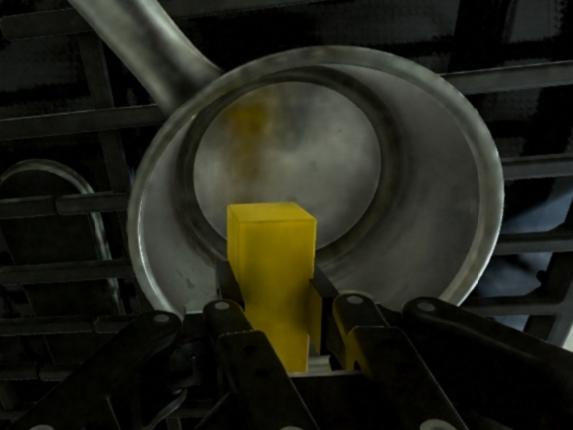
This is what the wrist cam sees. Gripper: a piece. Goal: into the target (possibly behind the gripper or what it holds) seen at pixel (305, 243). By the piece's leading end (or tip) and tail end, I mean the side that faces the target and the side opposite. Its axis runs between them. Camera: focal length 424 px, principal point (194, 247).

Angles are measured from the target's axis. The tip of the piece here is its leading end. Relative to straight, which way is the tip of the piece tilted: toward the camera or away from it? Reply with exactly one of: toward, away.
away

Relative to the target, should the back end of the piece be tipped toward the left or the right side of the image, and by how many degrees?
Toward the left side, 10.1 degrees

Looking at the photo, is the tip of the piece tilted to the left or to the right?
To the left.

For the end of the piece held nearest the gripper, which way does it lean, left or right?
right

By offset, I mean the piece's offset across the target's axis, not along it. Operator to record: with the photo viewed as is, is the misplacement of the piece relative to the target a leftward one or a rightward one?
Leftward

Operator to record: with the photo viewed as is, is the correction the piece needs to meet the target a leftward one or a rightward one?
Rightward

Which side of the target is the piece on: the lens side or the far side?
the far side

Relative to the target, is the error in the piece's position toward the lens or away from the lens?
Away from the lens
